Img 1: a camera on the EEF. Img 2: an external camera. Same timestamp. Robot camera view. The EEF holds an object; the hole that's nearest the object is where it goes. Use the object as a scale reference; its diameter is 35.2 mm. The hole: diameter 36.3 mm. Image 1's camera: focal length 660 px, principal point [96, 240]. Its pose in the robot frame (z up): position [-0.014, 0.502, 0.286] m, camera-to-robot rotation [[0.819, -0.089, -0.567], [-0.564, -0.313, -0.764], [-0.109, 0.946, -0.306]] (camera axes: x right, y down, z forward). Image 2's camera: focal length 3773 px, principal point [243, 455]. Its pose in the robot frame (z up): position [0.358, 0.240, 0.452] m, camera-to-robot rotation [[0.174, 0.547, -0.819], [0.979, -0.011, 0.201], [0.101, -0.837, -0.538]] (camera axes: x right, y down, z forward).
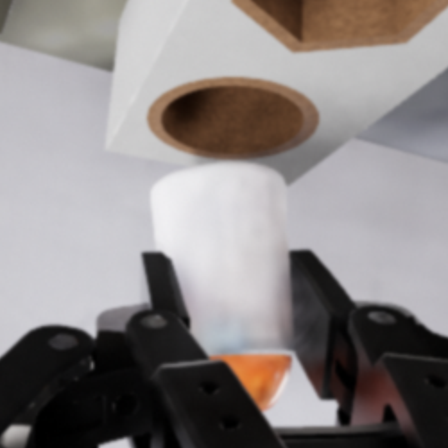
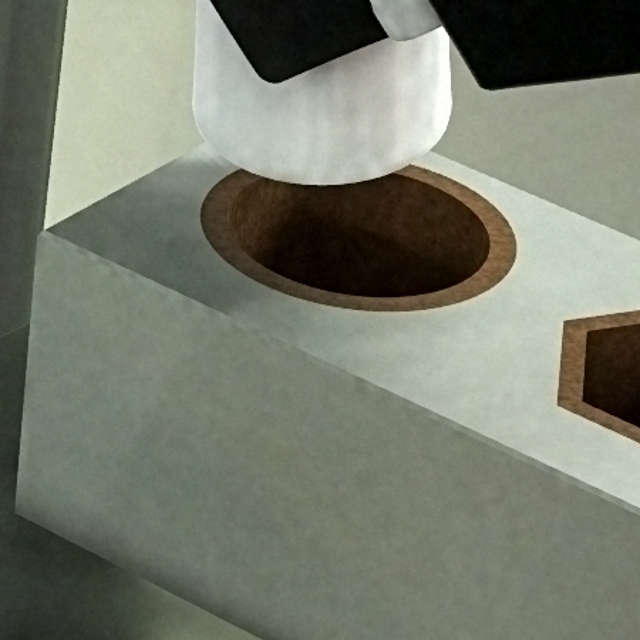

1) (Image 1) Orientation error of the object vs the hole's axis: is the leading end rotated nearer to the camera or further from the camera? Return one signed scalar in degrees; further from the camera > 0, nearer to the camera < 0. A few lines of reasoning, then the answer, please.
If it were straight, the object would be seen about 66° from end-on
It's seen about 71° from end-on
Its back end leans 71 - 66 = 5° further from the camera, so its leading end points nearer to the camera
Final answer: -5
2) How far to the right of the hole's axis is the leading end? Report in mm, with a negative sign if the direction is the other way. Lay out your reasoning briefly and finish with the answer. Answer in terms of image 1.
Leading end at [216, 183], hole at [230, 123]
Gap along the axis ≈ 13.8 mm
Pushed straight in, it lands at [218, 136]
Its miss has a component of 11.2 px to the left
Scale that way ≈ 3.82 px/mm
Offset = 11.2 / 3.82 = 2.9 mm
Final answer: -2.9
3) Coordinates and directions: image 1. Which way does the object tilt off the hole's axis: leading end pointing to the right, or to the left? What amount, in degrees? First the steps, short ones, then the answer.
Leading end at [216, 183]
30 mm back along its center line: [224, 294]
If it were straight, that would be at [209, 292]
The difference has a component of 15.0 px to the right
At about 4.01 px/mm, that's 15.0 / 4.01 = 3.7 mm
Its back end leans asin(3.7 / 30) = 7° that way, so its leading end points to the left
Final answer: left, 7 degrees
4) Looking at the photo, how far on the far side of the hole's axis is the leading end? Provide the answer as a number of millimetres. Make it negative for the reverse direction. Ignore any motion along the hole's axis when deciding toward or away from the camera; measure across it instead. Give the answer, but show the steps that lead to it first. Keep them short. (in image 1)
Image 1: leading end at [216, 183], hole at [230, 123]
Image 2: leading end at [321, 120], hole at [358, 229]
Let g be the gap along the axis, d the offset away from image 1's camera, and s the offset to the right in image 1
s ≈ -2.9 mm
In image 1 it looks 15.8 mm out along the axis: 0.88 g + 0.48 d = 15.8
In image 2 it looks -7.0 mm across the axis (right is positive): -0.98 d - 0.18 s = -7.0
Solving: g = 13.8 mm, d = 7.7 mm
Final answer: 7.7
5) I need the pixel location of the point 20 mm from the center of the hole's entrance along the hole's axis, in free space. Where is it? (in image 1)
[227, 194]
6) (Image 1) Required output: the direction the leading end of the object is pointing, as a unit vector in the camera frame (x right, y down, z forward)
[-0.03, -0.97, 0.25]
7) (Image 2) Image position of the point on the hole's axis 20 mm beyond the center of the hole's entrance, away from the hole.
[376, 100]
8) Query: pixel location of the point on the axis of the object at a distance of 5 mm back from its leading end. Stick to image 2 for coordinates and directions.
[321, 89]
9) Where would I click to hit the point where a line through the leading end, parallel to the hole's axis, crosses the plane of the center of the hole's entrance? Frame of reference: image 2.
[310, 208]
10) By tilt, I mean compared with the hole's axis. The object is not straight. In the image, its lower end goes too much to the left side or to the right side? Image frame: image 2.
right
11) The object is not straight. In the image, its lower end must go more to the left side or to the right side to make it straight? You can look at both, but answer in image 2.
left
